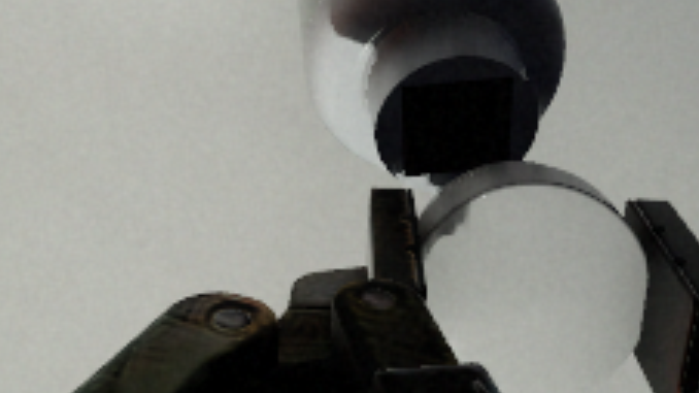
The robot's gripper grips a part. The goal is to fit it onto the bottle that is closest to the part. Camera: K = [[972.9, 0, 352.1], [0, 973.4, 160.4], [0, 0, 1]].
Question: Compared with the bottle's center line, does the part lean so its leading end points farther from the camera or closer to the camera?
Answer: farther

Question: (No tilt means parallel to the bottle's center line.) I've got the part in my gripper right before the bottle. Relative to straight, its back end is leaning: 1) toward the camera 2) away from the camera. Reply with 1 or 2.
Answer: 1

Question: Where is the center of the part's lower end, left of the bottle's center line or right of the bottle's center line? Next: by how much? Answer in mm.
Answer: right, 1.7 mm

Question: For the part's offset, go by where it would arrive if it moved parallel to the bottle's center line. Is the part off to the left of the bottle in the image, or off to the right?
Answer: It's off to the right.

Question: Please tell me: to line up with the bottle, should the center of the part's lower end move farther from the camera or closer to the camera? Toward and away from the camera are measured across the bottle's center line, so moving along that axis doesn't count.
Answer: closer

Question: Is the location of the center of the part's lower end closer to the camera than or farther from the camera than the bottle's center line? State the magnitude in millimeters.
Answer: farther, 10.6 mm
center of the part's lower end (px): (511, 260)
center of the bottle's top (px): (457, 128)
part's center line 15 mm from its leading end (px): (526, 295)
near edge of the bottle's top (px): (434, 60)
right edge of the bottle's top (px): (538, 101)
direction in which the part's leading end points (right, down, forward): [0.00, -0.27, 0.96]
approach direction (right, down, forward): [-0.10, -0.58, 0.81]
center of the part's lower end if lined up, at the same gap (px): (487, 220)
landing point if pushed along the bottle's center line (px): (479, 166)
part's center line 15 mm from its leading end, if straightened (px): (532, 322)
